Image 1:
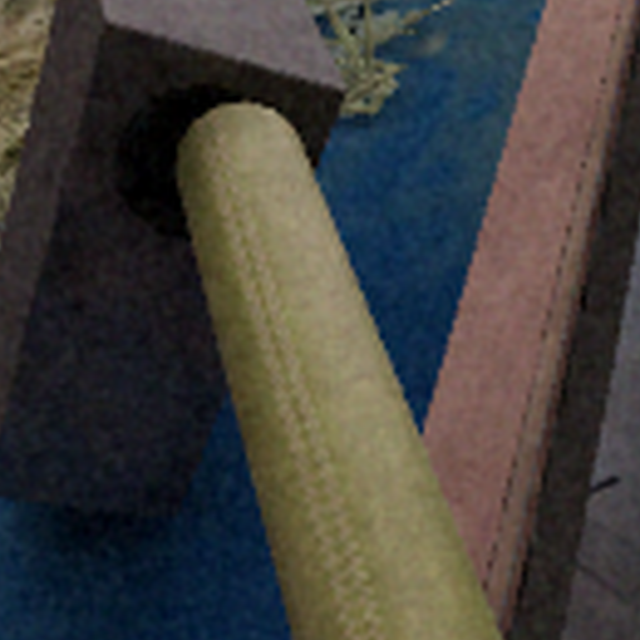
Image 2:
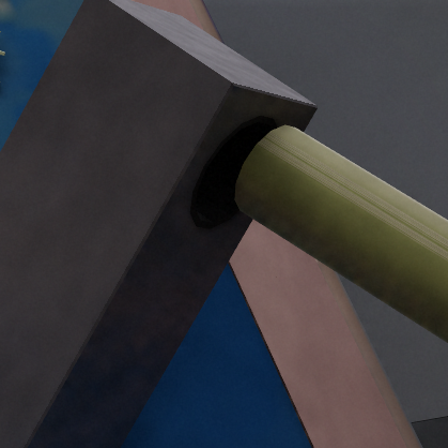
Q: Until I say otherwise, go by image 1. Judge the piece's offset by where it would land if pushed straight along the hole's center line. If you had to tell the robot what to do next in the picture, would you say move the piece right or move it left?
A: I'd say move it left.
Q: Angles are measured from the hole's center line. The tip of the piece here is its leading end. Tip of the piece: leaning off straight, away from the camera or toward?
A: Away
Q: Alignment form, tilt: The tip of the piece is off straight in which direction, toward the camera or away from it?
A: The tip is off straight by 3° away from the camera.
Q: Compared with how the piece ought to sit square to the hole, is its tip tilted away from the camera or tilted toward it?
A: Away from the camera
